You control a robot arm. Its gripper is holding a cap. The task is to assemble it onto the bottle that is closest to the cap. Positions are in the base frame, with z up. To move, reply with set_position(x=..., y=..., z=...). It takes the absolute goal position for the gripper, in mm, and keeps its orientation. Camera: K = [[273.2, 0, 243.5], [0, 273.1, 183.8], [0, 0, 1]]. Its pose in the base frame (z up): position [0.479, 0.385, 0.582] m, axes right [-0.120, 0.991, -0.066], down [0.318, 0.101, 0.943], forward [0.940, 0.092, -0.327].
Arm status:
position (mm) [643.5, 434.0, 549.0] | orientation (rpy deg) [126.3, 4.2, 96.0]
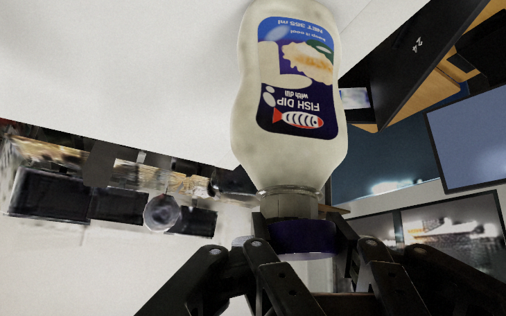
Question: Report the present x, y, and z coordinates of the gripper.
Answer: [643.5, 434.0, 549.0]

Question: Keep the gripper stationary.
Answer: set_position(x=643.5, y=434.0, z=549.0)

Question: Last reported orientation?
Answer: [126.3, 4.2, 96.0]
